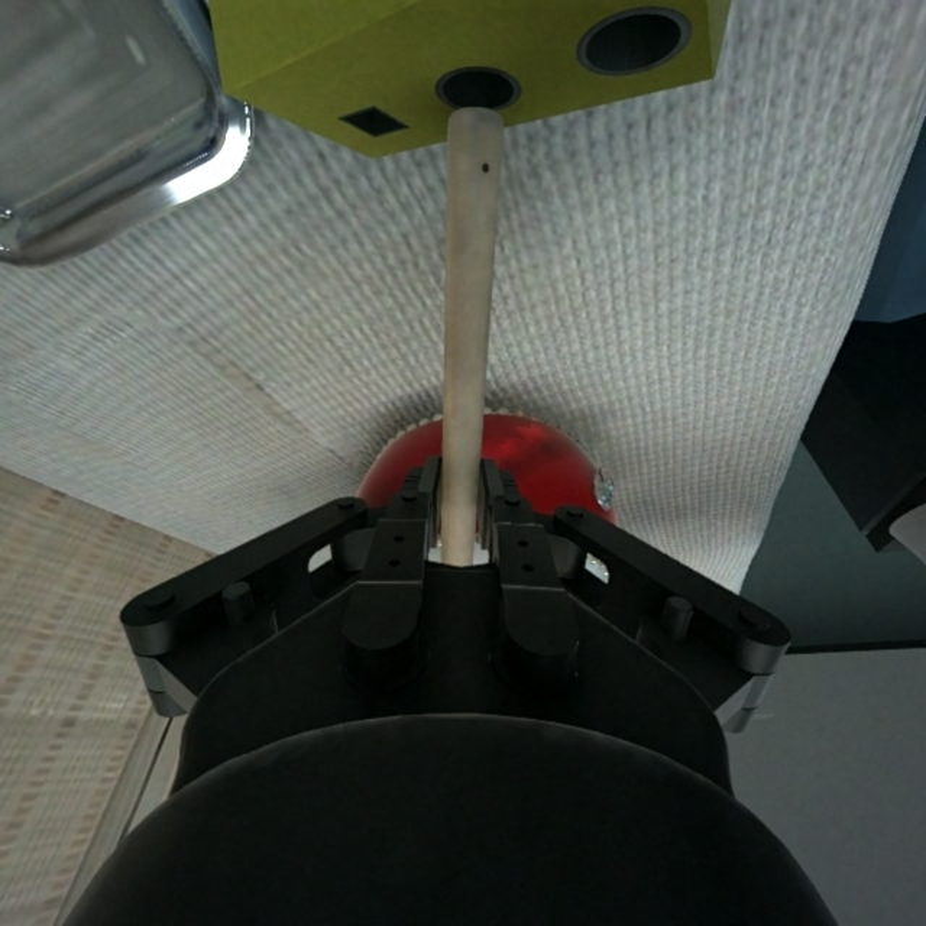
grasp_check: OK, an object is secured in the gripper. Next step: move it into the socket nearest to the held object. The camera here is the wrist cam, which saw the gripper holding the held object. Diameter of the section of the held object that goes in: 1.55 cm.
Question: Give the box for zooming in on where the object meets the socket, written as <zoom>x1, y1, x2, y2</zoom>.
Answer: <zoom>330, 30, 610, 310</zoom>
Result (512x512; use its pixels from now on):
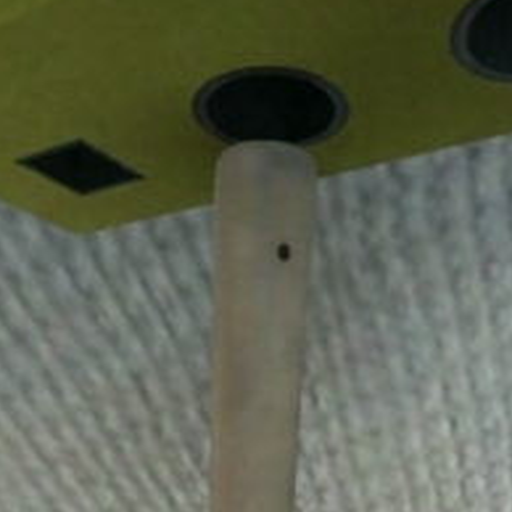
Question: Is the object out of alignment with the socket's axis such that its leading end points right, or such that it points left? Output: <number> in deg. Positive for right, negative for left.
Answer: 1
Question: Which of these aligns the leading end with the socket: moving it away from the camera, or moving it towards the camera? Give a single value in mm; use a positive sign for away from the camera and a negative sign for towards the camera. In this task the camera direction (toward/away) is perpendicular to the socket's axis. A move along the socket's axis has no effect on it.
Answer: -4.2
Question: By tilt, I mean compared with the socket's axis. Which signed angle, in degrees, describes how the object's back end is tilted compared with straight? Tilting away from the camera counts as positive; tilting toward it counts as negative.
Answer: +6°
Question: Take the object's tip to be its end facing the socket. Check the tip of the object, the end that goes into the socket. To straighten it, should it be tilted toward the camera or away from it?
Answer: Away from it
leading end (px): x=267, y=152
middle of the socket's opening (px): x=270, y=112
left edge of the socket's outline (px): x=204, y=110
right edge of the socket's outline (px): x=336, y=114
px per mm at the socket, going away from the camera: 3.7
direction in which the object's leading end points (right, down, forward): [0.04, -0.88, -0.48]
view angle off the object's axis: 76 deg
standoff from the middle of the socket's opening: 2.9 mm
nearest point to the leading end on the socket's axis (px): x=269, y=138
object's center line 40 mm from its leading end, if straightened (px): x=256, y=450
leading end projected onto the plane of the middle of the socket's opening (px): x=268, y=127
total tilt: 6 deg
